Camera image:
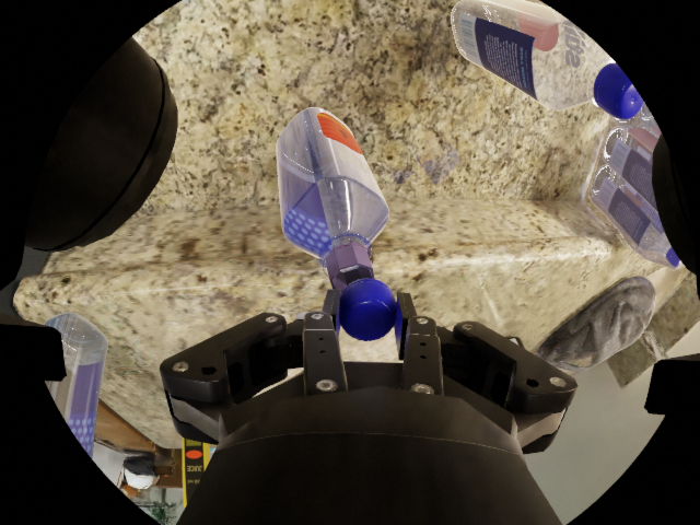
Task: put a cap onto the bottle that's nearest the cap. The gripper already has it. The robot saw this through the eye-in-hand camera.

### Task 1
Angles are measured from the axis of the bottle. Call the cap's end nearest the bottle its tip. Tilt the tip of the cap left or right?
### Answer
Left
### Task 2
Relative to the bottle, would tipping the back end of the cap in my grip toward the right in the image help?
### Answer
Yes
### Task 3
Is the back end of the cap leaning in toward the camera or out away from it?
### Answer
toward
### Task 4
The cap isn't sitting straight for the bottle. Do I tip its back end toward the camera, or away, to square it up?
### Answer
Away
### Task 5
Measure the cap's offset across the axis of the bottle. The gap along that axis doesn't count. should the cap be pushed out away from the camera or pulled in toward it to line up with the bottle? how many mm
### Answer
pulled in toward the camera, 9 mm
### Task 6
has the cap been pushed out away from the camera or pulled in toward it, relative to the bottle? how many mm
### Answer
pushed out away from the camera, 9 mm
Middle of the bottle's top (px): (352, 279)
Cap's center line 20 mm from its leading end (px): (367, 321)
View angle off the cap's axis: 32°
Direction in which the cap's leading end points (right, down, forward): [0.04, -0.43, 0.90]
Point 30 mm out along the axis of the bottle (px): (364, 323)
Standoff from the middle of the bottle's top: 10 mm
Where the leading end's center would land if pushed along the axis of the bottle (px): (363, 287)
